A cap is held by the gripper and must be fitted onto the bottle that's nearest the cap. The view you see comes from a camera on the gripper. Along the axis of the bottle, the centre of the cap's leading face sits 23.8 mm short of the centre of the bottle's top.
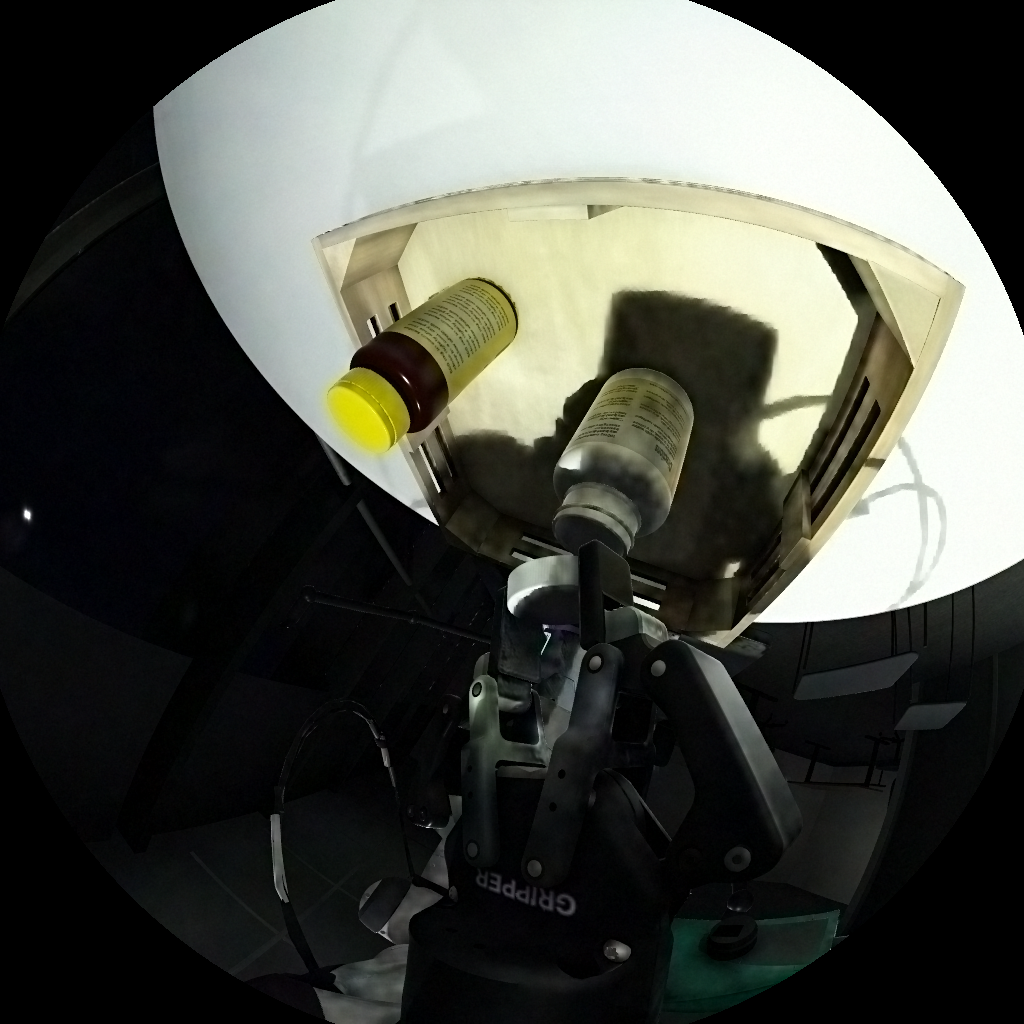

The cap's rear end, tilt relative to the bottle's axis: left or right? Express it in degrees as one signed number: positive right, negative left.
+26
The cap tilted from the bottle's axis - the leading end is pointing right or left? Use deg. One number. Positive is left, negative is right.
+26
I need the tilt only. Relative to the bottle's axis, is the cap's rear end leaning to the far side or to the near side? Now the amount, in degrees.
6° to the near side
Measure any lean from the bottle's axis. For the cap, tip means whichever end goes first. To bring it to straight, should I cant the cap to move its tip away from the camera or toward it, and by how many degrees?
Tip toward the camera, 6°
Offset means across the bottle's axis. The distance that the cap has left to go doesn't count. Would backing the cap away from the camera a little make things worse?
No
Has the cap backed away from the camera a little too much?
No
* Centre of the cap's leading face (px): x=560, y=581
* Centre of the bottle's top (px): x=588, y=541
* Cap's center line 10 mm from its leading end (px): x=561, y=605
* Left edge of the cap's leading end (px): x=508, y=577
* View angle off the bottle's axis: 59°
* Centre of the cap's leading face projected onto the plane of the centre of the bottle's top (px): x=583, y=534
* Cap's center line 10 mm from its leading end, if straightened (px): x=549, y=603
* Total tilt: 27°
